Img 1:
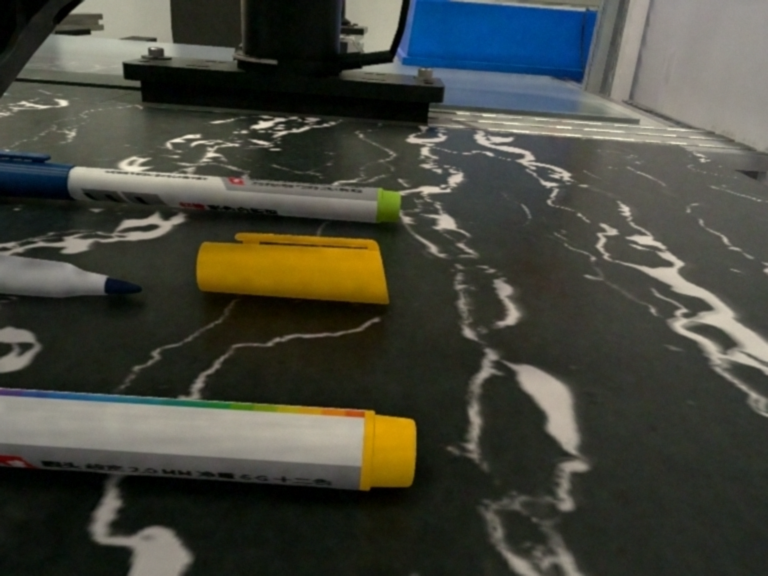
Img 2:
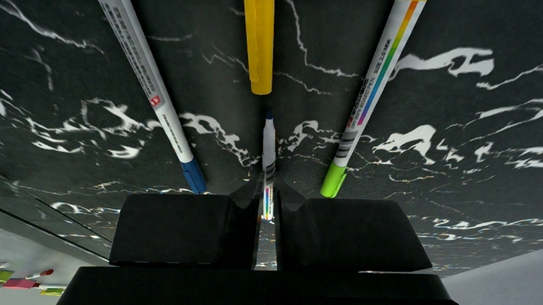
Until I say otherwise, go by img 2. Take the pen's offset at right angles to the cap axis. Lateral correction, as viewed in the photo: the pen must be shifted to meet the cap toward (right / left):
Left
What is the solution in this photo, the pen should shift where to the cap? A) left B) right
A
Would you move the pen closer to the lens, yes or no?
Yes
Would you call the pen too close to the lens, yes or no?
No
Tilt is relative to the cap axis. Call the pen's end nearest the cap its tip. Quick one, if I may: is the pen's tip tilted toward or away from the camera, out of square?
Away
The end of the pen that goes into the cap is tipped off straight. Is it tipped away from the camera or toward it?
away
